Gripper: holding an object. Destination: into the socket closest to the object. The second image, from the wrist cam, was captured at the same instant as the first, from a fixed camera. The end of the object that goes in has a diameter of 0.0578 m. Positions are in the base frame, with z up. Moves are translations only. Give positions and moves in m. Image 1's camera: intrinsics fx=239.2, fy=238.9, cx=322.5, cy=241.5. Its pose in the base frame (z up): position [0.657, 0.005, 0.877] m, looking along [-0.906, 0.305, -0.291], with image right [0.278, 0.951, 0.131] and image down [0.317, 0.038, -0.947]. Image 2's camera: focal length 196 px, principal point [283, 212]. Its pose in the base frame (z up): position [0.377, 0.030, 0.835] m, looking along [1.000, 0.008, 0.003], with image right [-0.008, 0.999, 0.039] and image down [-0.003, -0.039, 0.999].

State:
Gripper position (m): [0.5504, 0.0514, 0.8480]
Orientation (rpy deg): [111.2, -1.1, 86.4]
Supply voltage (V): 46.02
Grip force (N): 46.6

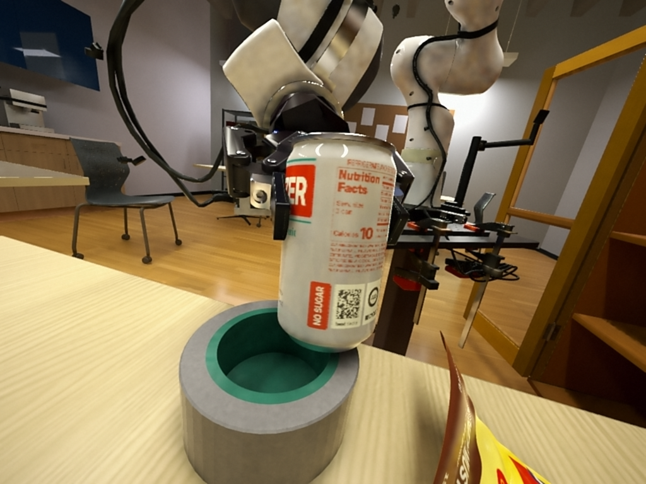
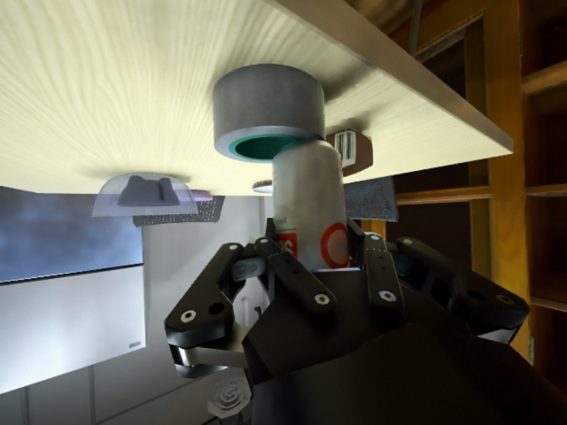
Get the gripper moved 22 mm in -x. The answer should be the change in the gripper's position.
[-0.0220, 0.0000, 0.0000]
